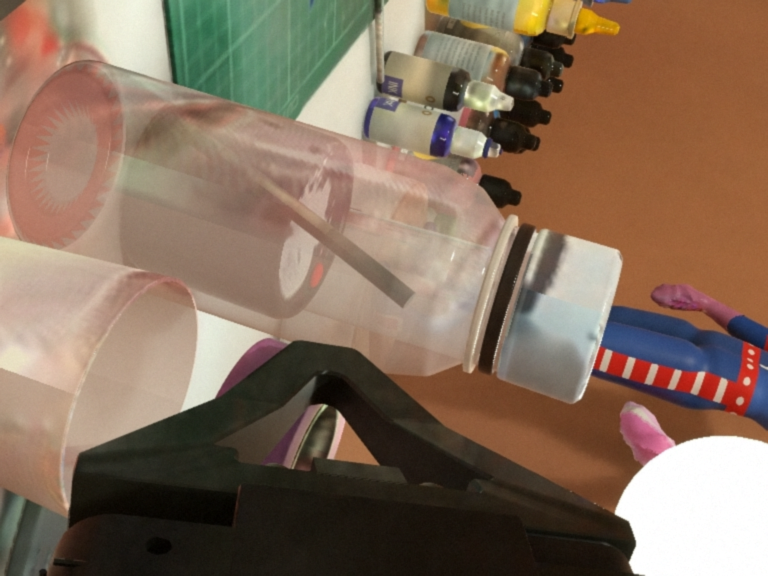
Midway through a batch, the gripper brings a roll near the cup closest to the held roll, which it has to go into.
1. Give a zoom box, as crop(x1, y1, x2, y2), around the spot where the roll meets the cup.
crop(0, 106, 470, 576)
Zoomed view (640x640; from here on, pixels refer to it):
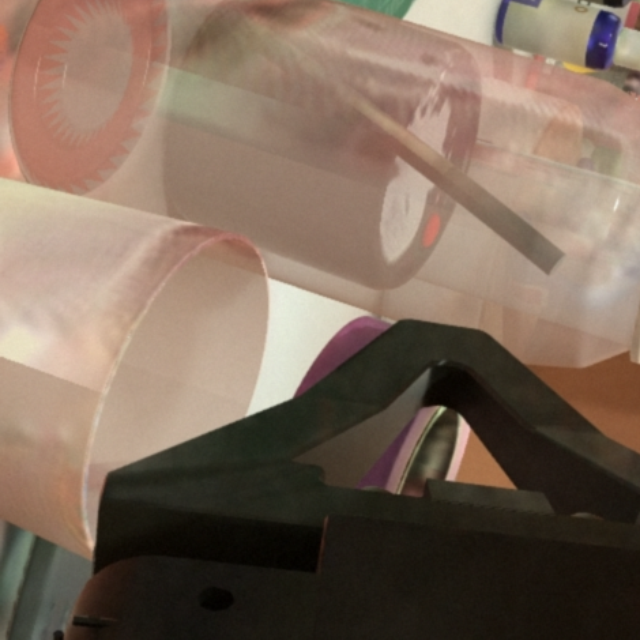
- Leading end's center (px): [320, 447]
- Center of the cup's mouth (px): [186, 400]
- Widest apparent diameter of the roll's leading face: 287 px
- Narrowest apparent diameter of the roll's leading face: 86 px
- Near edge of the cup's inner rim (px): [113, 375]
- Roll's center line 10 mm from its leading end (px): [380, 470]
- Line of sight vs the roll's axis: 72°
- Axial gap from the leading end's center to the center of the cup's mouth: 24.0 mm
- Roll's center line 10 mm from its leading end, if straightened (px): [381, 468]
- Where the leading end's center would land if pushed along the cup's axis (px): [180, 399]

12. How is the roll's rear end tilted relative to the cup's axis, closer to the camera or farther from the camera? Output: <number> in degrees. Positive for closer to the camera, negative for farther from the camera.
1

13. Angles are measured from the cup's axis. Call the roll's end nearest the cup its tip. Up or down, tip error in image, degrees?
Up 2°

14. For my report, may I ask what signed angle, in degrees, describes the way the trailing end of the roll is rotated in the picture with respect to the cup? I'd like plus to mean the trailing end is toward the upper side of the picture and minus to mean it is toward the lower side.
-2°

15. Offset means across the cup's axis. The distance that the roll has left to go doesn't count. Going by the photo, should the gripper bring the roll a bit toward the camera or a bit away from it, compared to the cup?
A bit away from the camera, 2.3 mm.
